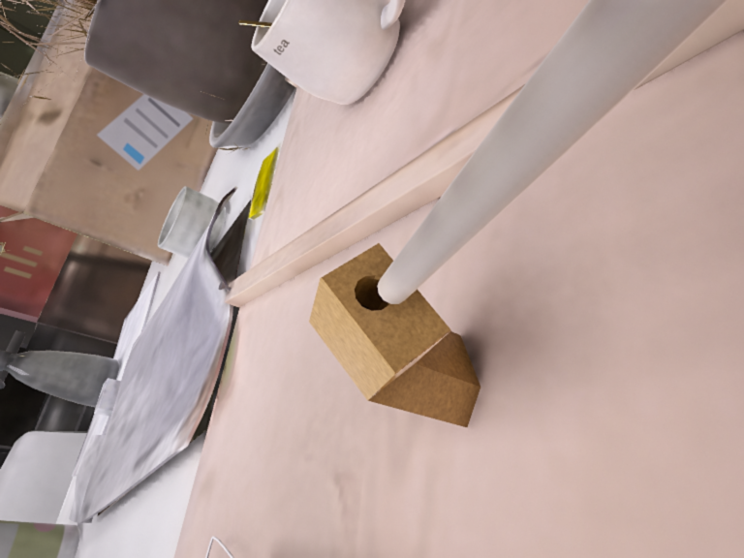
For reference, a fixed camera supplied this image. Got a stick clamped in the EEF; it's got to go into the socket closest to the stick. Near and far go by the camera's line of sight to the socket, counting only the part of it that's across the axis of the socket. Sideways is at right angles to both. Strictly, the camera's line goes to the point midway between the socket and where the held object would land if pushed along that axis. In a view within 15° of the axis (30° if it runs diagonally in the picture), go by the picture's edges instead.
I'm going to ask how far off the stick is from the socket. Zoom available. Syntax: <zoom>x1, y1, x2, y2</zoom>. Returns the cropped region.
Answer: <zoom>330, 230, 470, 370</zoom>
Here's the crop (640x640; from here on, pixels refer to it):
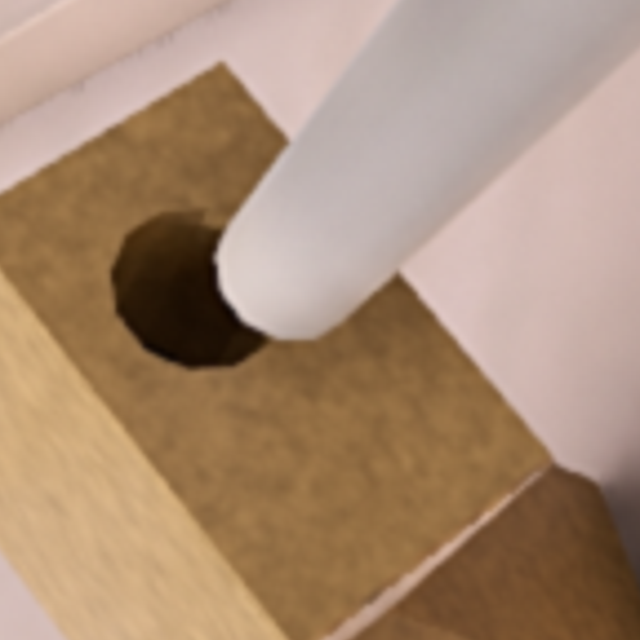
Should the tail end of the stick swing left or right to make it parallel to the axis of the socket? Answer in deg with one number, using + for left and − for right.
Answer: 6
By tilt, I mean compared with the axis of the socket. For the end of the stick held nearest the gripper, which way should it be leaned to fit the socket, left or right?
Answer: left
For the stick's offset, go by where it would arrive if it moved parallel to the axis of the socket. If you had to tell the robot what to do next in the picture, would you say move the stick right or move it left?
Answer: I'd say move it left.
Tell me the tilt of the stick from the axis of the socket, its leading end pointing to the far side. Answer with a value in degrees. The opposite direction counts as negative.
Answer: -3
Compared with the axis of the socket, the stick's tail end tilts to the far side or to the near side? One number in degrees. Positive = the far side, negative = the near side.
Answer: 3
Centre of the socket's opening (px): (198, 287)
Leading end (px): (285, 273)
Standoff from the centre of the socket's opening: 3 mm
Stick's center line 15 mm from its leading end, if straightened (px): (365, 144)
